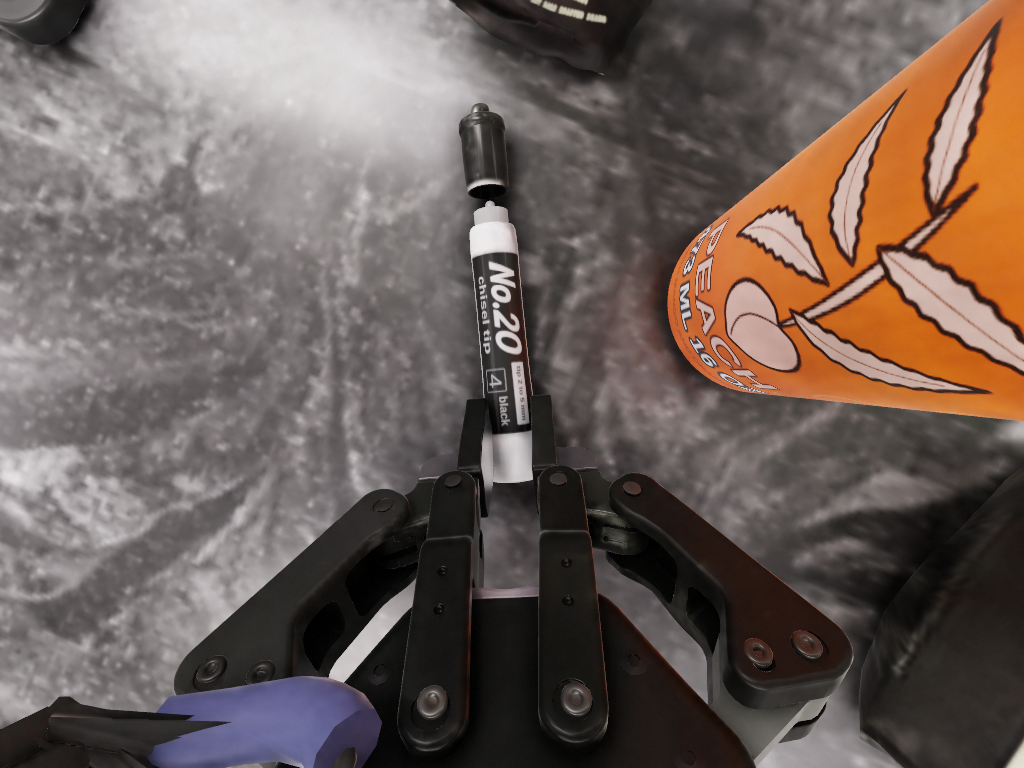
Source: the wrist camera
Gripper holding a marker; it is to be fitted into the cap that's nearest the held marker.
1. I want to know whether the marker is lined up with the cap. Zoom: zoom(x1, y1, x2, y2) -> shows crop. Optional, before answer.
zoom(400, 180, 560, 340)
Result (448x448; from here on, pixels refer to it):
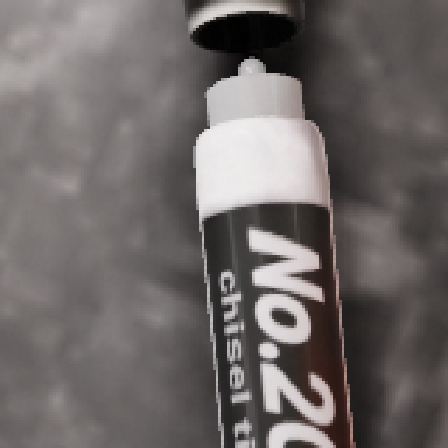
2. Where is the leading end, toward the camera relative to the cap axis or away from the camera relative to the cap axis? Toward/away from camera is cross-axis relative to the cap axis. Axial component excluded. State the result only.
Toward
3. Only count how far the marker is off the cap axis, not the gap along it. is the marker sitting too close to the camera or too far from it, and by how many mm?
too close to the camera, 1.8 mm
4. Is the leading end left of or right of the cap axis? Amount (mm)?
0.2 mm right
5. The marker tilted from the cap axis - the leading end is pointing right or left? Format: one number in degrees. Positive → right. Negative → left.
0
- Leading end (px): (250, 58)
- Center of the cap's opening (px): (246, 33)
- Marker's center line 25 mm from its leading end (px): (269, 248)
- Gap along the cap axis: 4.0 mm
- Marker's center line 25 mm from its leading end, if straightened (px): (269, 249)
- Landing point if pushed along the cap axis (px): (248, 28)
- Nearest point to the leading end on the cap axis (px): (249, 63)
